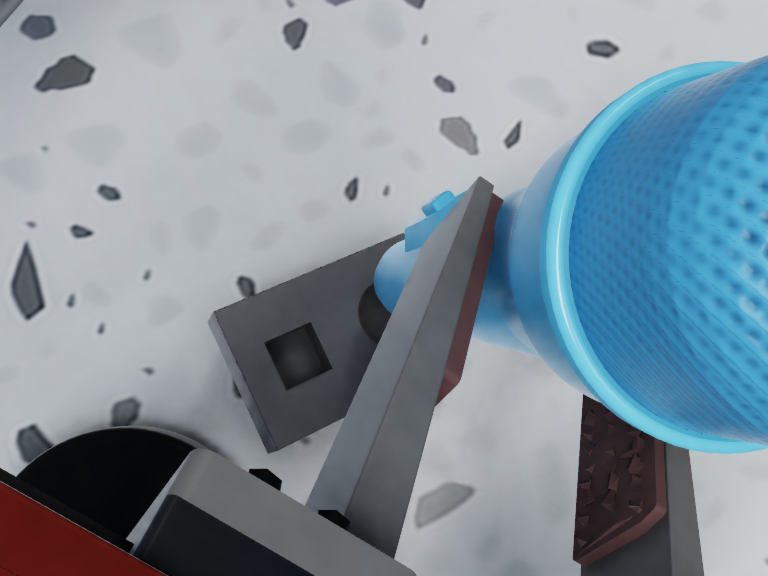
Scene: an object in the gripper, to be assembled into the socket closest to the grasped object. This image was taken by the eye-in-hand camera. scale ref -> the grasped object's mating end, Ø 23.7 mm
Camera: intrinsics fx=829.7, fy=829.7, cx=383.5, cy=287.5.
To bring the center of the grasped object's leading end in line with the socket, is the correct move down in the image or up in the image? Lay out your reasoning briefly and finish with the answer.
Leading end at (403, 281), socket at (392, 313)
Gap along the axis ≈ 4.6 mm
Pushed straight in, it lands at (399, 284)
Its miss has a component of 29.3 px up in the image
Scale that way ≈ 2.61 px/mm
Offset = 29.3 / 2.61 = 11.2 mm
Answer: down
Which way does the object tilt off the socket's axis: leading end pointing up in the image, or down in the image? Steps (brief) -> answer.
Leading end at (403, 281)
50 mm back along its center line: (437, 278)
If it were straight, that would be at (454, 242)
The difference has a component of 35.6 px down in the image
At about 3.07 px/mm, that's 35.6 / 3.07 = 11.6 mm
Its rear end leans asin(11.6 / 50) = 13° that way, so its leading end points up in the image
Answer: up
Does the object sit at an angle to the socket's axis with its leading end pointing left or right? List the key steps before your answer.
Leading end at (403, 281)
50 mm back along its center line: (437, 278)
If it were straight, that would be at (454, 242)
The difference has a component of 16.1 px left
At about 2.99 px/mm, that's 16.1 / 2.99 = 5.4 mm
Its rear end leans asin(5.4 / 50) = 6° that way, so its leading end points right
Answer: right
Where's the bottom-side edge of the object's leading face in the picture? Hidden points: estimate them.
(401, 312)
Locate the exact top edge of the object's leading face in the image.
(404, 250)
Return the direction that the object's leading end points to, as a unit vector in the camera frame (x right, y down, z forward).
[-0.19, 0.01, 0.98]
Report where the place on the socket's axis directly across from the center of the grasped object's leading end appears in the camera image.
(396, 310)
